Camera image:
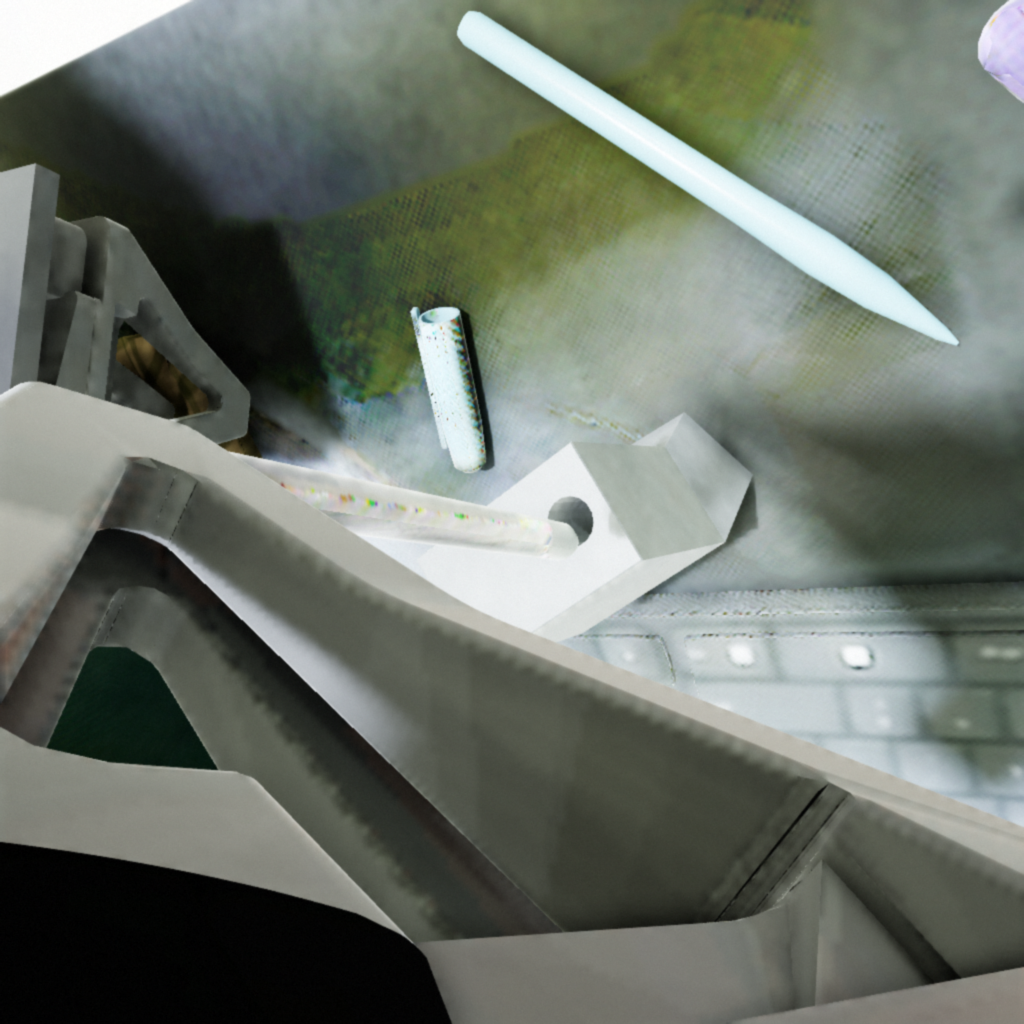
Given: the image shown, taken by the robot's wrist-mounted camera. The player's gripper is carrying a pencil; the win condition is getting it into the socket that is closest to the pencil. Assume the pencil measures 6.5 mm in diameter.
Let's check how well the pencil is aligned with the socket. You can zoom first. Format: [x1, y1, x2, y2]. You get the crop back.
[450, 380, 820, 750]
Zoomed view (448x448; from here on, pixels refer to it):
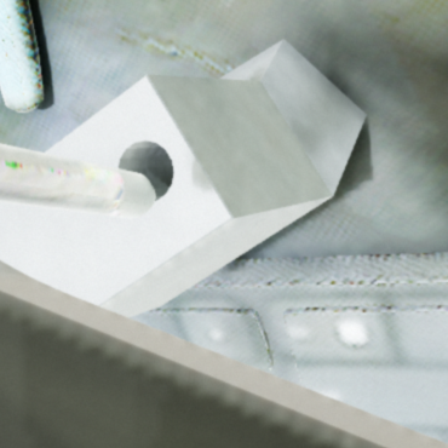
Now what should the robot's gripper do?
Swing the pencil's rear end 8° toward the bottom of the picture and 3° further from the camera, pivoting on its leading end. Shift the pencil 4 mm toward the top of the picture and 12 mm further from the camera. Then guide it straight in.
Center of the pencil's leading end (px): x=140, y=196
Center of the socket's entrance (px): x=145, y=171
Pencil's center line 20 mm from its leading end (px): x=76, y=185
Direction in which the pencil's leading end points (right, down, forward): [0.46, 0.10, 0.88]
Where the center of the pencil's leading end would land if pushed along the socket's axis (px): x=214, y=185
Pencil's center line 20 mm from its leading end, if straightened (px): x=71, y=207
